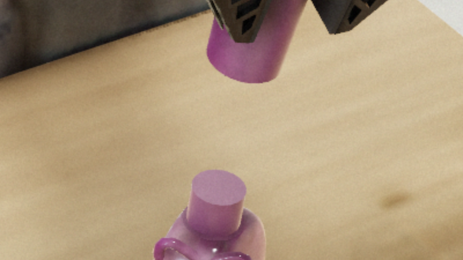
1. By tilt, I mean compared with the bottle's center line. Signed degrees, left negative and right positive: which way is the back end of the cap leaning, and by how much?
+5.7°

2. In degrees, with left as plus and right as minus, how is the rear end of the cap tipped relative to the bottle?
-5.7°

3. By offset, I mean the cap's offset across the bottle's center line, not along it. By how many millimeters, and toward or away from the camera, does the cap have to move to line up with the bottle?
1.6 mm toward the camera.

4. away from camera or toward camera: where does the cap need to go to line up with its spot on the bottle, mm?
toward camera, 1.6 mm
